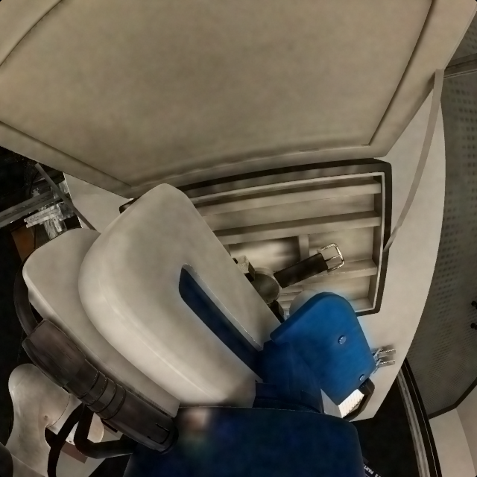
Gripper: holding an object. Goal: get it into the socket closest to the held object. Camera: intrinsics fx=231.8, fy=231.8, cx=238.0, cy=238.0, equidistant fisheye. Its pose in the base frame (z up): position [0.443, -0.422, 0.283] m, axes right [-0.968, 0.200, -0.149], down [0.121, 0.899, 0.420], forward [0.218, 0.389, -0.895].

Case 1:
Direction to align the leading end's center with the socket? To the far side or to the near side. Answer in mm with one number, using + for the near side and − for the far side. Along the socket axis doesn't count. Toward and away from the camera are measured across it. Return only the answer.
+2.1
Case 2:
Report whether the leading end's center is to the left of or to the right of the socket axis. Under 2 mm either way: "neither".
neither
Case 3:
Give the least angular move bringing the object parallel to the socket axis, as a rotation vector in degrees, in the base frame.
[1, -2, 0]
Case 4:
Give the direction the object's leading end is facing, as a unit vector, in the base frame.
[-0.04, -0.01, -1.00]
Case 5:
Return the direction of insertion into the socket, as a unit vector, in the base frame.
[0.00, 0.00, -1.00]
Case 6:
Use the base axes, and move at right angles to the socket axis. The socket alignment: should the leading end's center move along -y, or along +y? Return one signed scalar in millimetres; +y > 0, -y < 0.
-1.9
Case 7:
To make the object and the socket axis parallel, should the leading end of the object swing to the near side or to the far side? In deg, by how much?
1.1° to the far side
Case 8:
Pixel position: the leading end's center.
(260, 283)
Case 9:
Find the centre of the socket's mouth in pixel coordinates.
(263, 262)
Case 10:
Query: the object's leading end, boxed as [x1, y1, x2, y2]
[239, 266, 281, 299]
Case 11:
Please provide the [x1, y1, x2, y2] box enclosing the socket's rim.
[222, 235, 302, 284]
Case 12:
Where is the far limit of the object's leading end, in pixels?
(258, 299)
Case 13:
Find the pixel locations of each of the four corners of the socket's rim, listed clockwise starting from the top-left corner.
(222, 245), (298, 235), (302, 277), (232, 284)
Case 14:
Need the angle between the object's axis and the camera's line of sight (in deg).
37.5
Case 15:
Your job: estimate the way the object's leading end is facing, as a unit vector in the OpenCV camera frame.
[0.19, -0.43, 0.88]
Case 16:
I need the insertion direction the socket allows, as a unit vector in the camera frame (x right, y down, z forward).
[0.15, -0.42, 0.90]
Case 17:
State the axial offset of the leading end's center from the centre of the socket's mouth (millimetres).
31.3
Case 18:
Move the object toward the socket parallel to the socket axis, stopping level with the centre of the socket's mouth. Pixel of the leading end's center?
(262, 264)
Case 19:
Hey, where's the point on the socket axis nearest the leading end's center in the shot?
(261, 281)
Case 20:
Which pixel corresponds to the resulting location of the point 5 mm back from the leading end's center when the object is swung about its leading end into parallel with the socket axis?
(259, 287)
